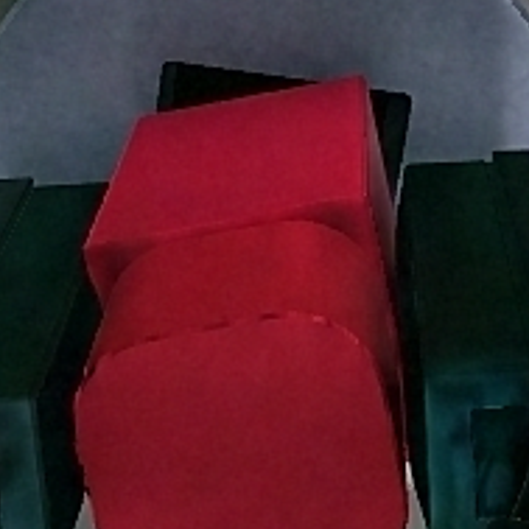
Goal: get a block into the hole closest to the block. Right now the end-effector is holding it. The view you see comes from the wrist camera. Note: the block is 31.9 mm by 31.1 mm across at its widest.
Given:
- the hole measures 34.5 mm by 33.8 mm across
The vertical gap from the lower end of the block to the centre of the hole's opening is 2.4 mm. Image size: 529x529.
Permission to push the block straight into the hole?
Not yet. Roll the block 20 degrees clockwise, as seen from its tail end. Then guide it straight in.
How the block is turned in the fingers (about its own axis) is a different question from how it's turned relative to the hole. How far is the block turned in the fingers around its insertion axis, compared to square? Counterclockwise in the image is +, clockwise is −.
8°
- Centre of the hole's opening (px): (270, 196)
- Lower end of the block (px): (274, 206)
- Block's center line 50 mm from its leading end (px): (247, 417)
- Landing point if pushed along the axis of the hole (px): (274, 198)
